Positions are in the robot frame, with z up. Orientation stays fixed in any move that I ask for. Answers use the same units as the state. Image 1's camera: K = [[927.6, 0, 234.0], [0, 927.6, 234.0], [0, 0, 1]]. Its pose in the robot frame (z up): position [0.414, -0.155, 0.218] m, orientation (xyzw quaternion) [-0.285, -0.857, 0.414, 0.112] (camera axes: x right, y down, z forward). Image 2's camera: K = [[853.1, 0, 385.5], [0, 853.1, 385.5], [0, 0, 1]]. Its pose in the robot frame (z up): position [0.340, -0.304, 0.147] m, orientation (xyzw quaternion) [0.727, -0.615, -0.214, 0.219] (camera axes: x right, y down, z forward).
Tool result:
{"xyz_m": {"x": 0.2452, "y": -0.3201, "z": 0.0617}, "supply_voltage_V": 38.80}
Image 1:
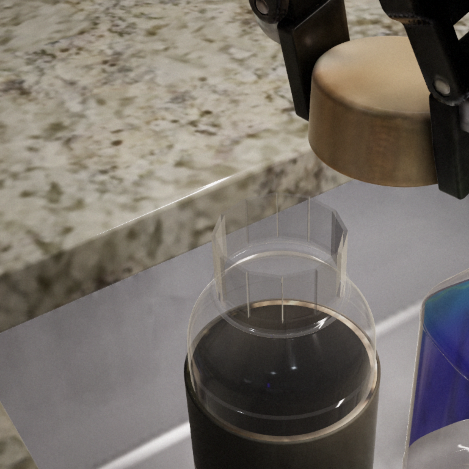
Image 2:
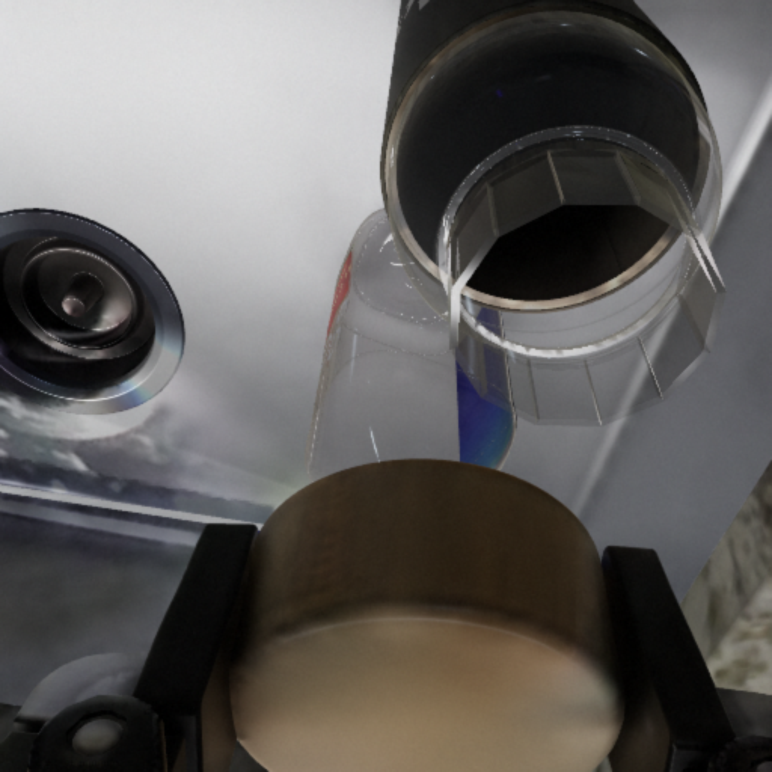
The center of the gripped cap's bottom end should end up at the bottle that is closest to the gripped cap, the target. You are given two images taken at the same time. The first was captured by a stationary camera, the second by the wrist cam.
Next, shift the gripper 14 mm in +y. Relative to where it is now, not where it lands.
{"x": 0.0000, "y": 0.0140, "z": 0.0000}

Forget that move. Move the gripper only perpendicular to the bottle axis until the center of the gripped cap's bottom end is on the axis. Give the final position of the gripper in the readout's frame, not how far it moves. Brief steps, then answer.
Now at {"x": 0.2452, "y": -0.3201, "z": 0.0617}
Move by {"x": 0.0267, "y": -0.0210, "z": 0.0000}
x: 0.2452 + 0.0267 = 0.2719
y: -0.3201 - 0.0210 = -0.3411
z: 0.0617 + 0.0000 = 0.0617
Answer: {"x": 0.2719, "y": -0.3411, "z": 0.0617}
